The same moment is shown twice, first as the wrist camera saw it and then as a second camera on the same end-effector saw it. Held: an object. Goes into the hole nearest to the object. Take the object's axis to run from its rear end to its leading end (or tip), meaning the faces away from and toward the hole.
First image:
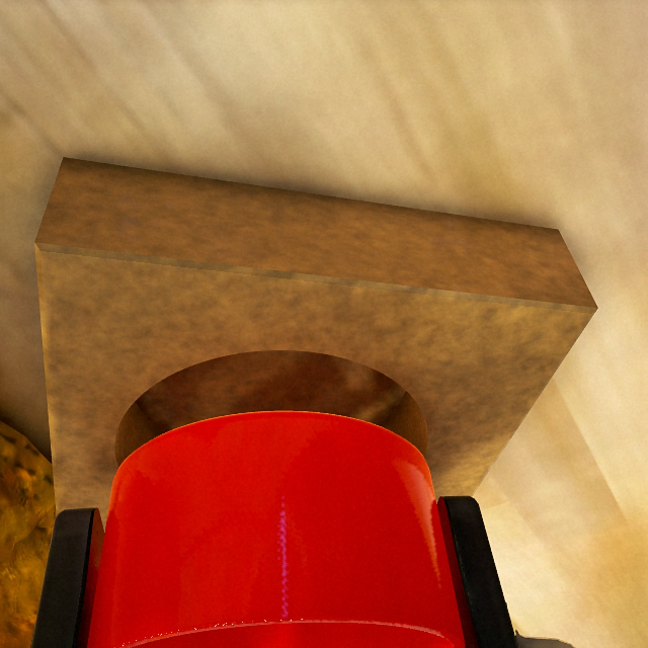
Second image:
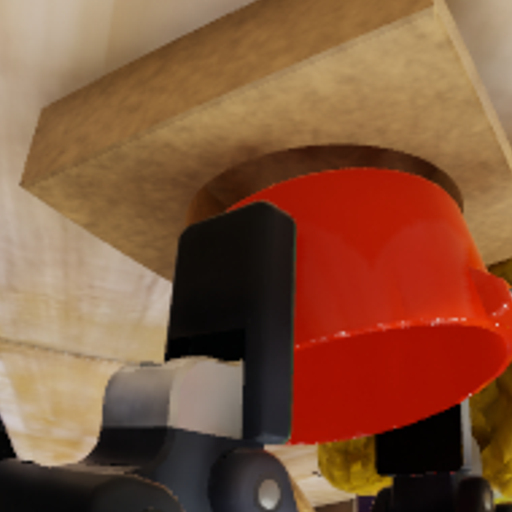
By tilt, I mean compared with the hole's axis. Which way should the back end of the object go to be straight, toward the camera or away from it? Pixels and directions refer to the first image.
Toward the camera, by 9°.

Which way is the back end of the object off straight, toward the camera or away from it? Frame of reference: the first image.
Away from the camera, by 9°.

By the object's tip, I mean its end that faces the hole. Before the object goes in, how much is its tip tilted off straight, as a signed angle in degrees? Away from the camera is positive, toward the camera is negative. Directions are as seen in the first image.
-9°
